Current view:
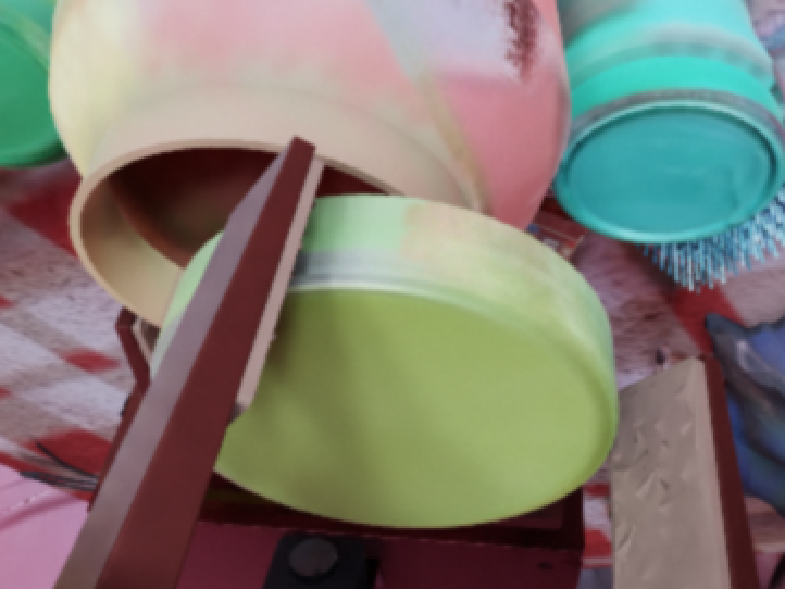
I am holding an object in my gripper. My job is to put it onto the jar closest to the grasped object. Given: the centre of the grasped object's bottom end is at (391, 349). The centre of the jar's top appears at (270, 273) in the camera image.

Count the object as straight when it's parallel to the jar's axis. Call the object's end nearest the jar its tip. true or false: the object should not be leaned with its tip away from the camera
true
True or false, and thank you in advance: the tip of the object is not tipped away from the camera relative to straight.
False
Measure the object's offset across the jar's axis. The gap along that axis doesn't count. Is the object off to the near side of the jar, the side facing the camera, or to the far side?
far
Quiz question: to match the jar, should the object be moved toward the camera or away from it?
Toward it
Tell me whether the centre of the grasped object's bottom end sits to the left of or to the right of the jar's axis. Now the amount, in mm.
26 mm right
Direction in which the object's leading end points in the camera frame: [0.08, -0.65, 0.76]
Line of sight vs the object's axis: 56 degrees
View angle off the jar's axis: 59 degrees
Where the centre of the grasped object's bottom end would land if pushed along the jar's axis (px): (397, 304)
